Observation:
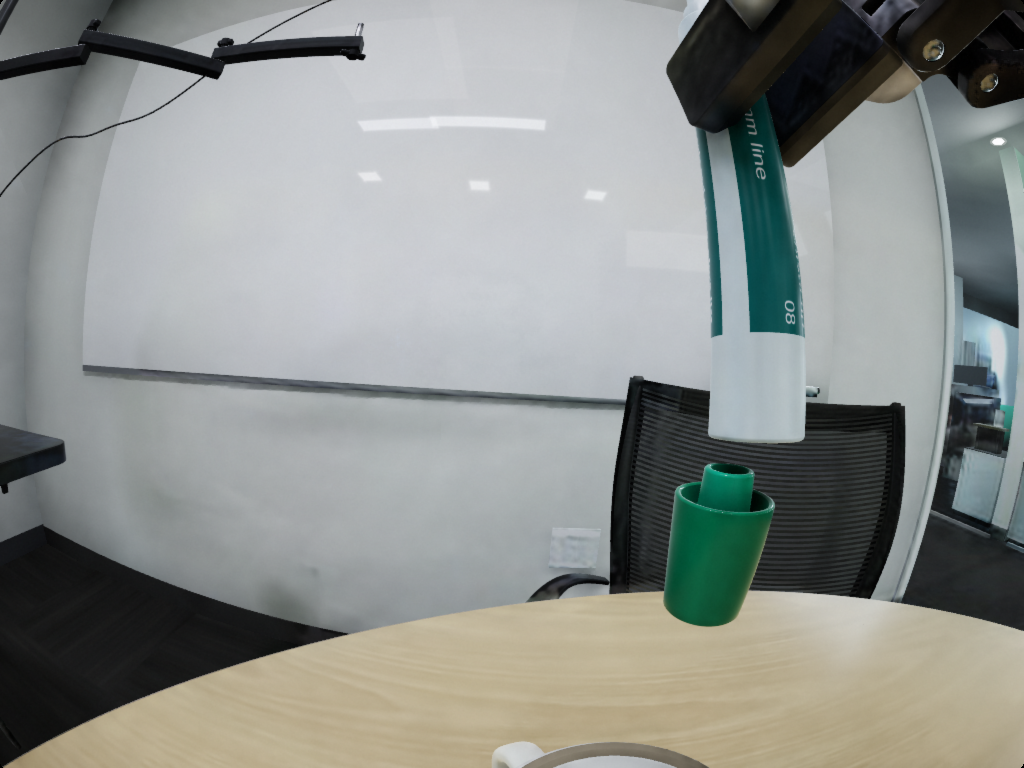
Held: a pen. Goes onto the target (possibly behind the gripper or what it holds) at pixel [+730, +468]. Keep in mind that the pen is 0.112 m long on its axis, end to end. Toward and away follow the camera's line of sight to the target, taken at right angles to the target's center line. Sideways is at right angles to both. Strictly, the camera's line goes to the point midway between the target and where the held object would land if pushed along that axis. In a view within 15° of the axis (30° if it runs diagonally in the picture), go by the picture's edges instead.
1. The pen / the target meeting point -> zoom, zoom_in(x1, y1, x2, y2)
zoom_in(630, 240, 910, 520)
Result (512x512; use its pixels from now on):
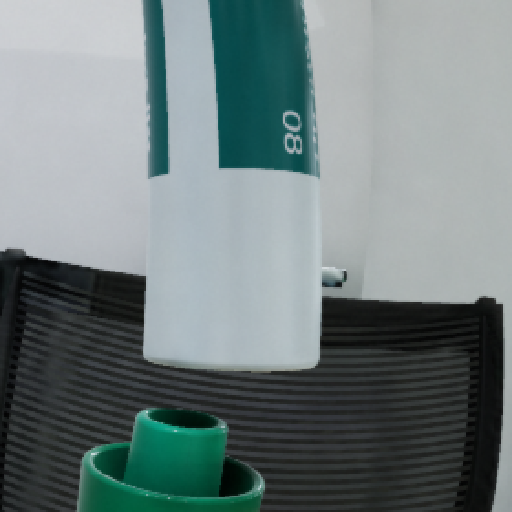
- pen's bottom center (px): (230, 363)
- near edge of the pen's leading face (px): (231, 371)
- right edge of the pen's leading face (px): (318, 366)
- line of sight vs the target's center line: 77.0°
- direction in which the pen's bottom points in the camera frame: [-0.03, 1.00, -0.02]
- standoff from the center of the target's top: 5.3 mm
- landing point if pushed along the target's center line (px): (222, 415)

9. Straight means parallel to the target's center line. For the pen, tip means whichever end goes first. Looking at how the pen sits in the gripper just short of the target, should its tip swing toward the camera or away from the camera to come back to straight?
Its tip should swing 4.2° away from the camera.

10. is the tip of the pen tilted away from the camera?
no

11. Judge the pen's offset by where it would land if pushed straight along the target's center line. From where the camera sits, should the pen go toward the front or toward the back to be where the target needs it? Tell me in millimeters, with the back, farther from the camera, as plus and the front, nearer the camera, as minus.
-3.5 mm

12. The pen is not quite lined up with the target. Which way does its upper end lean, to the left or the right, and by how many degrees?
To the left, 4.8°

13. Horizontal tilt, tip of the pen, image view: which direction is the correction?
Left
